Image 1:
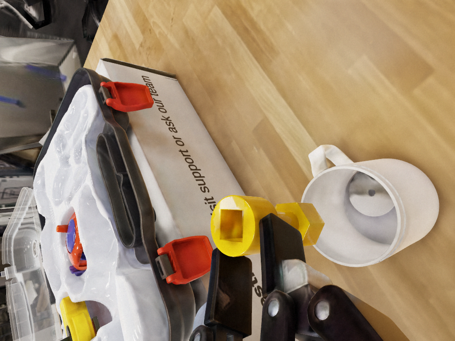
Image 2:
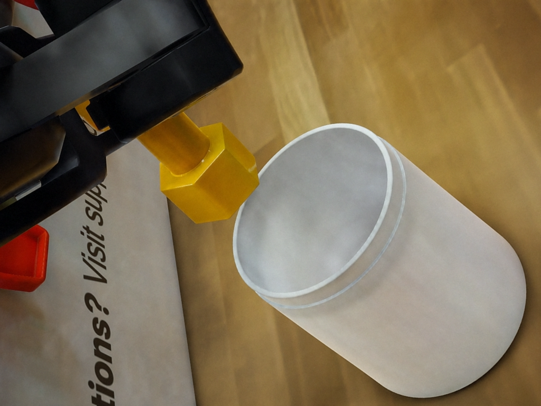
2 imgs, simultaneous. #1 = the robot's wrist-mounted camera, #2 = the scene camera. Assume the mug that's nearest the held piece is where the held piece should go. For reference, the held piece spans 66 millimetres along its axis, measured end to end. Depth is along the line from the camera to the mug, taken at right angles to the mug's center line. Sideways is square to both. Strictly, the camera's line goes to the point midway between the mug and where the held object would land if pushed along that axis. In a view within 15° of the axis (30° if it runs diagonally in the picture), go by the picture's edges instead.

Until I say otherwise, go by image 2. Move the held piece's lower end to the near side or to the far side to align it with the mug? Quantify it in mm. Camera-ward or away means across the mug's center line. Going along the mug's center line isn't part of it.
Near side, 14 mm
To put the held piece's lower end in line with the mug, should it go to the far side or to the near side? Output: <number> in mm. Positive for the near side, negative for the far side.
14
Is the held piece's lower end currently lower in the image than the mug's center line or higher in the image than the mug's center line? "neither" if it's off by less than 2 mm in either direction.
Lower
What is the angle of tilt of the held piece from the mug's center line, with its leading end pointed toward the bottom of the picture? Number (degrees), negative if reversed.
7
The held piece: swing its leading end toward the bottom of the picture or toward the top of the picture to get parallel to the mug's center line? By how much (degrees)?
Up, 7°
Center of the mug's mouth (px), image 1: (344,215)
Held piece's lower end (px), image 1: (303,224)
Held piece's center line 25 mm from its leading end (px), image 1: (281,224)
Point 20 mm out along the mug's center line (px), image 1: (330,220)
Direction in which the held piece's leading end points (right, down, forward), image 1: [0.69, 0.12, 0.71]
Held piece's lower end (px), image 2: (226,190)
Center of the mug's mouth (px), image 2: (307,207)
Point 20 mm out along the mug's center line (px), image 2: (269,176)
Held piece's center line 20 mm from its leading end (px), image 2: (186,151)
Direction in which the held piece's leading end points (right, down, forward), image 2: [0.57, 0.59, 0.57]
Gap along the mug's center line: 20 mm
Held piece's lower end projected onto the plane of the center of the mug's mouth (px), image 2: (264,219)
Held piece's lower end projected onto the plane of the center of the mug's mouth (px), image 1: (318,219)
